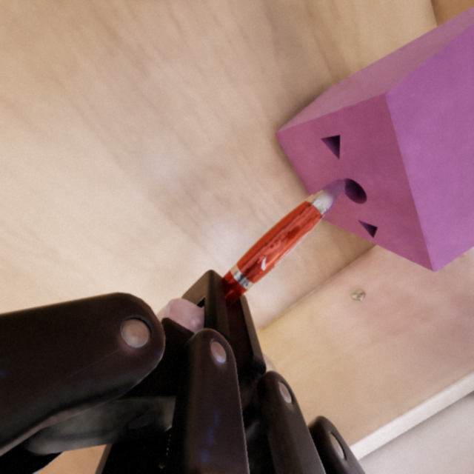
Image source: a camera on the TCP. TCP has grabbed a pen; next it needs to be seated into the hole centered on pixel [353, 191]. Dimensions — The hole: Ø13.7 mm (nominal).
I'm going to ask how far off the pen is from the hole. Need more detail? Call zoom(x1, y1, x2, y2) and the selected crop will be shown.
zoom(250, 90, 440, 280)
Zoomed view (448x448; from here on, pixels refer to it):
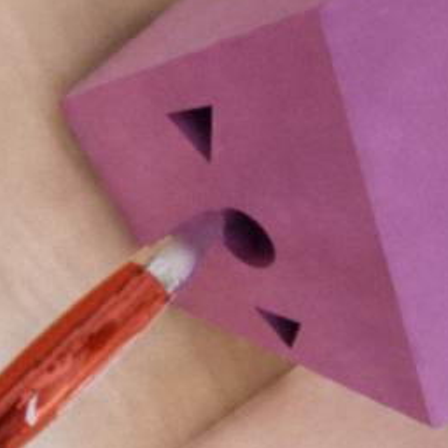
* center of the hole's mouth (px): (242, 238)
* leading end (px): (216, 216)
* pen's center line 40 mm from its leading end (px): (42, 381)
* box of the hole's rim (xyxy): [213, 207, 275, 268]
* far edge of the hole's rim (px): (227, 249)
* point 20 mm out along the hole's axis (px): (153, 306)
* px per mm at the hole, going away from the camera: 3.0
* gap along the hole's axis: 5.0 mm
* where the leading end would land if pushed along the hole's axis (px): (241, 197)
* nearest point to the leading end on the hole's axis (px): (219, 256)
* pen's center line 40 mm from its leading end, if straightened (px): (26, 363)

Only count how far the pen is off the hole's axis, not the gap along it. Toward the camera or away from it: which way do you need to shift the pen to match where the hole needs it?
Away

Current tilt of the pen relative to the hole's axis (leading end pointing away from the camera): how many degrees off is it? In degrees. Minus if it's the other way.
-2.7

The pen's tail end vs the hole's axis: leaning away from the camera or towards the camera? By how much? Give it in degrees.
away, 2.7 degrees

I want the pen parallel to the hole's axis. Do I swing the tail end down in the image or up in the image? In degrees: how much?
up, 5.9 degrees

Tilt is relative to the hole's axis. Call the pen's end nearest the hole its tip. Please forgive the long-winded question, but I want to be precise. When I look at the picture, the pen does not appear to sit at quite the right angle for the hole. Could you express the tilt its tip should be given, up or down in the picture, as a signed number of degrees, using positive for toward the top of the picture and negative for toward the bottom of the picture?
-5.9°
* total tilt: 6.5 degrees
